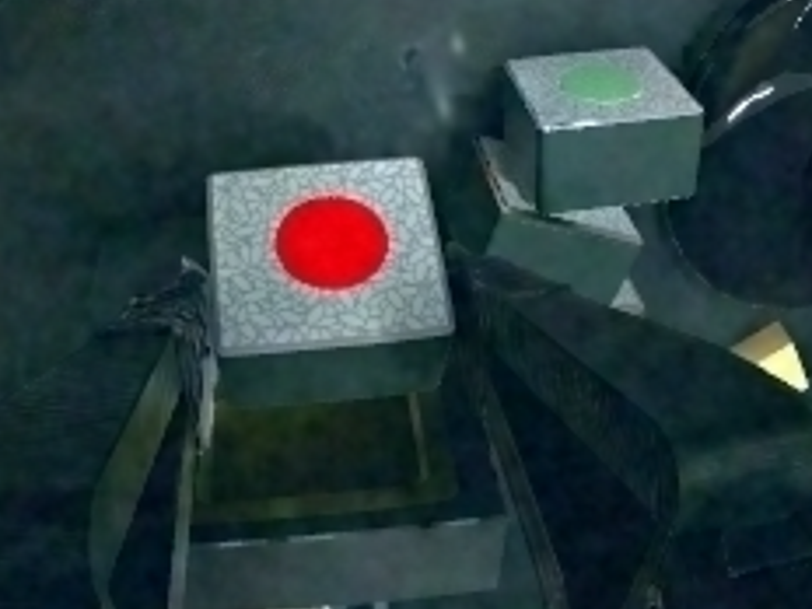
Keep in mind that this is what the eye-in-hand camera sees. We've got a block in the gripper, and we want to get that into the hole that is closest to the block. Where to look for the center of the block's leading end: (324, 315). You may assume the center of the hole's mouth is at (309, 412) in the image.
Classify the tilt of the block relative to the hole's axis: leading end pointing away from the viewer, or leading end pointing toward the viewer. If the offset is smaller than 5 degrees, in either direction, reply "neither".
Away
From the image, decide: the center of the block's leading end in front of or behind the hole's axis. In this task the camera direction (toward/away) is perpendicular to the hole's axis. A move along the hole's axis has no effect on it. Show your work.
Leading end at (324, 315), hole at (309, 412)
Gap along the axis ≈ 13.5 mm
Pushed straight in, it lands at (329, 368)
Its miss has a component of 41.3 px away from the viewer
Scale that way ≈ 3.7 px/mm
Offset = 41.3 / 3.7 = 11.2 mm
Final answer: Behind
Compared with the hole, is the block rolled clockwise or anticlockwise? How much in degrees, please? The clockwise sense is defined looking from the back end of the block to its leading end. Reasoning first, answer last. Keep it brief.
Across its leading end, its midline runs from (220, 323) to (426, 306)
Matched to the hole, that would run from (219, 320) to (427, 309)
So it's rolled about 2° anticlockwise
Final answer: 2 degrees anticlockwise
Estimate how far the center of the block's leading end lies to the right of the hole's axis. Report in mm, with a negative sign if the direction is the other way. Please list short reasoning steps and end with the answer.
Leading end at (324, 315), hole at (309, 412)
Gap along the axis ≈ 13.5 mm
Pushed straight in, it lands at (329, 368)
Its miss has a component of 23.9 px to the right
Scale that way ≈ 5.3 px/mm
Offset = 23.9 / 5.3 = 4.5 mm
Final answer: 4.5
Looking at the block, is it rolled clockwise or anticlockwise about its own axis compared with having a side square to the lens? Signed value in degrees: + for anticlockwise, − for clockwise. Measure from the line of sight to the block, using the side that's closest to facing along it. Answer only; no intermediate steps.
8
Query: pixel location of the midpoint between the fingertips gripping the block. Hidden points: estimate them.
(322, 277)
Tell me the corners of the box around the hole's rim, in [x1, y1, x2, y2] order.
[195, 333, 434, 504]
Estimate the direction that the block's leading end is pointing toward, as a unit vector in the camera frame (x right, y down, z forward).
[0.01, 0.53, 0.85]
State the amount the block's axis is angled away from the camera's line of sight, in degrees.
32
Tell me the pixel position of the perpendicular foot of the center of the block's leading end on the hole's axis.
(303, 358)
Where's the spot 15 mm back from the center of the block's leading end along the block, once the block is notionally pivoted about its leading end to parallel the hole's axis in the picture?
(318, 248)
